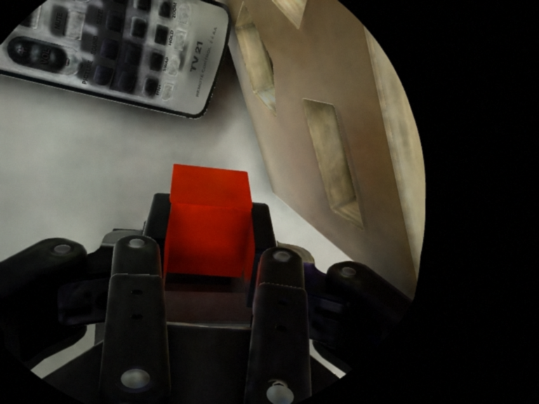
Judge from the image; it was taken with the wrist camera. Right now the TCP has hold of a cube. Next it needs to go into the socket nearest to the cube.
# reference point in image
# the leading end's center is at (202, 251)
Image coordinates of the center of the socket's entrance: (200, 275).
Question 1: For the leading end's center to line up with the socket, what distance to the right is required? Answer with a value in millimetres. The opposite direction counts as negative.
0.2
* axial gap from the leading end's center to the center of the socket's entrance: 8.9 mm
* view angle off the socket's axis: 68°
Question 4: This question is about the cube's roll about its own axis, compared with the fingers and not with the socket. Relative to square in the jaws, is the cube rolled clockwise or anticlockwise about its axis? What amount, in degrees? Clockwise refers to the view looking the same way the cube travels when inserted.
anticlockwise, 2°
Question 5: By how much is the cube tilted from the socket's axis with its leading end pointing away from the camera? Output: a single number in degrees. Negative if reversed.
17
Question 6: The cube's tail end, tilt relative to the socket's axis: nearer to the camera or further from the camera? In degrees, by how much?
nearer, 17°
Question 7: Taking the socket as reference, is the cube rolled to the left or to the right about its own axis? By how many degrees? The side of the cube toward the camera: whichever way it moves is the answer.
left, 4°
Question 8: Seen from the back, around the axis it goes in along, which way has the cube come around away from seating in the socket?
Clockwise
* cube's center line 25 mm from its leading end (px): (210, 196)
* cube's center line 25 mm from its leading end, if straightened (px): (209, 189)
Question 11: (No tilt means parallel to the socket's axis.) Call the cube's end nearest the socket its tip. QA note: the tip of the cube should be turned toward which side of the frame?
Right
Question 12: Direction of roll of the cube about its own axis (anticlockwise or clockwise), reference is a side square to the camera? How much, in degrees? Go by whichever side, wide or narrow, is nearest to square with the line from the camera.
anticlockwise, 5°
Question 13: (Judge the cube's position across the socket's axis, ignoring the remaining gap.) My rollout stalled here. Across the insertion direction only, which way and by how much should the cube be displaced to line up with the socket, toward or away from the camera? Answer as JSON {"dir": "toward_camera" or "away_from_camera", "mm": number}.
{"dir": "toward_camera", "mm": 2.7}
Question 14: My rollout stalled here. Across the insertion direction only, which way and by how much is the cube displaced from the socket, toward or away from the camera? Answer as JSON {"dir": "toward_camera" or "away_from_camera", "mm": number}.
{"dir": "away_from_camera", "mm": 2.7}
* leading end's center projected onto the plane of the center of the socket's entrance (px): (200, 272)
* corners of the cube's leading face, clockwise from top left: (167, 227), (237, 233), (241, 278), (162, 272)
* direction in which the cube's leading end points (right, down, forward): [-0.18, 0.85, 0.49]
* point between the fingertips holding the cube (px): (208, 219)
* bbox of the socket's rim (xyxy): [159, 259, 246, 293]
